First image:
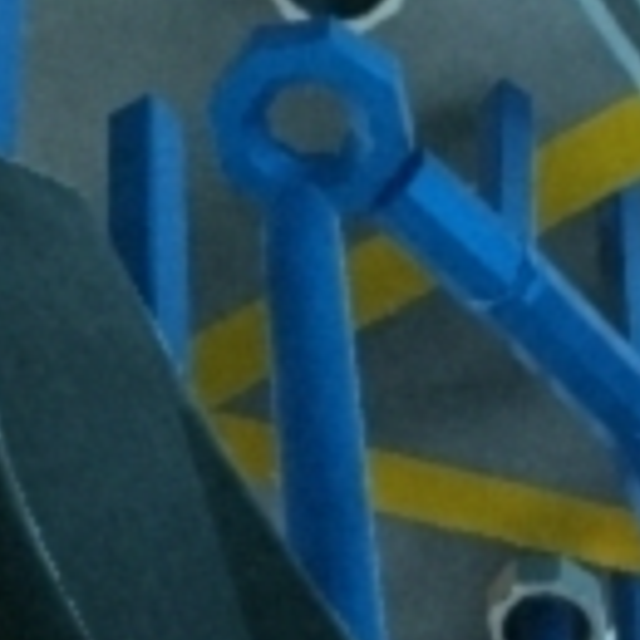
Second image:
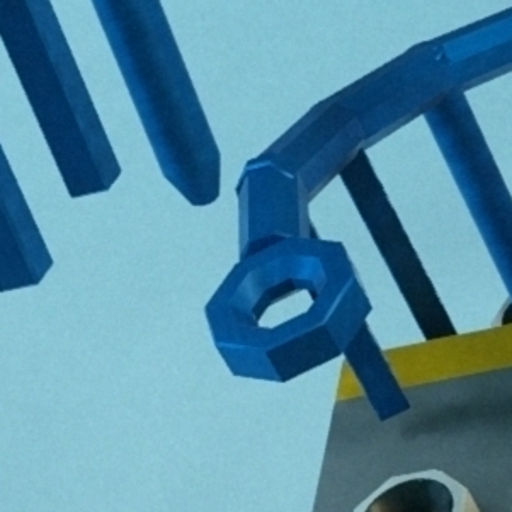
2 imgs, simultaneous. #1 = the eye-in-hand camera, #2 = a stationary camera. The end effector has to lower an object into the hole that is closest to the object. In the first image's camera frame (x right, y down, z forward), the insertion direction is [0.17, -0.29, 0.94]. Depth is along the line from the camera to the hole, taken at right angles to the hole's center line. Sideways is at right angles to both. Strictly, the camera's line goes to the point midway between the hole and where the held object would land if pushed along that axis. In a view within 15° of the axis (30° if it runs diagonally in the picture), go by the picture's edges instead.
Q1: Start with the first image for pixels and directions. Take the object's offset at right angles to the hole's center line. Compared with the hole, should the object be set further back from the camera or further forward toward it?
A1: Further back

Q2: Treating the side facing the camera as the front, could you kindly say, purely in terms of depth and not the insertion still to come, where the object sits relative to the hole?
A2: In front of it

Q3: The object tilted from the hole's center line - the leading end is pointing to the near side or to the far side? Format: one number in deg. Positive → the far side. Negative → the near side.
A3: -12

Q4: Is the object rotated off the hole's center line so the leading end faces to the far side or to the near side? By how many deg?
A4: Near side, 12 deg

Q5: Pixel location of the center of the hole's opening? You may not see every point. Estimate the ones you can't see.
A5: [306, 132]

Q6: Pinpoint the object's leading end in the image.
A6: [296, 191]

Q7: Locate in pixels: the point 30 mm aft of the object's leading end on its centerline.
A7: [324, 490]

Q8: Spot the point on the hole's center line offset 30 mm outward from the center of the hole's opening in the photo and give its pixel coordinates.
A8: [274, 319]

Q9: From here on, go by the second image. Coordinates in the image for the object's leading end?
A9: [206, 201]

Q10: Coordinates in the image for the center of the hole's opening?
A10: [278, 291]

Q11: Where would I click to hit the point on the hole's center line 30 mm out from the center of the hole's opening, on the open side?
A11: [143, 58]

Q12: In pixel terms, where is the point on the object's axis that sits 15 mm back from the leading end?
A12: [148, 58]

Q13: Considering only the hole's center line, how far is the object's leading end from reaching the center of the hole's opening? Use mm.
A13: 13.7 mm

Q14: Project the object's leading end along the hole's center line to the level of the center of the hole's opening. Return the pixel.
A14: [265, 302]

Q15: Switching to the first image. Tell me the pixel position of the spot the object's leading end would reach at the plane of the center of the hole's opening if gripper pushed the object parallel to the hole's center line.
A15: [310, 113]
